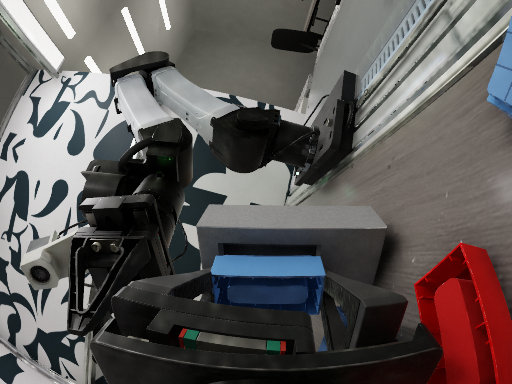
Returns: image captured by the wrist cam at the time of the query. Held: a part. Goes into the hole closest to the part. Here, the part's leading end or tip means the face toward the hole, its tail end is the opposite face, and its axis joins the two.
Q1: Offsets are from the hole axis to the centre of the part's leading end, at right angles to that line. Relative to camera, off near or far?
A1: Far
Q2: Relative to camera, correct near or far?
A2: Near
